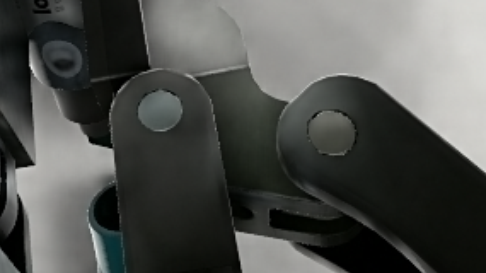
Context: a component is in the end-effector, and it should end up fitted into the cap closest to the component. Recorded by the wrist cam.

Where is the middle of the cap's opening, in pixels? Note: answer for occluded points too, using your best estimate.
(126, 205)

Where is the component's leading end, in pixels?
(109, 142)

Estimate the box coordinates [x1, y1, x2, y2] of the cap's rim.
[93, 180, 159, 231]

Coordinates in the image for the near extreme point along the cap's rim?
(133, 228)

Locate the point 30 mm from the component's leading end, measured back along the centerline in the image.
(75, 30)

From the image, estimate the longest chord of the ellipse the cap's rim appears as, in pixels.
68 px

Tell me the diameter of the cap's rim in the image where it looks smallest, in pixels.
47 px

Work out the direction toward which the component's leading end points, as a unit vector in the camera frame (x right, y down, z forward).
[0.18, 0.75, 0.64]

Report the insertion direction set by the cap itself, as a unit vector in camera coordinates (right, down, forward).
[0.24, 0.85, 0.47]

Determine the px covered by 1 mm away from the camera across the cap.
3.5

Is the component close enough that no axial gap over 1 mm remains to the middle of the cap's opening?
no

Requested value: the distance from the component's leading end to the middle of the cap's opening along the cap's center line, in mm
18.2 mm

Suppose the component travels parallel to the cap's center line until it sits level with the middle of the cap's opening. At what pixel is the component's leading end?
(131, 212)

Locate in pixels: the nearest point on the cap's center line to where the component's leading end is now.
(104, 136)

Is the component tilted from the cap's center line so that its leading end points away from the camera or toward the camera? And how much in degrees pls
away, 11.9 degrees

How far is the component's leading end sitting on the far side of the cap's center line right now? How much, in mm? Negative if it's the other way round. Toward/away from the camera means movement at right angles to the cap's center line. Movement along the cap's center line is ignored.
-2.3

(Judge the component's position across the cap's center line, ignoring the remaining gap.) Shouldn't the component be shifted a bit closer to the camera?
No
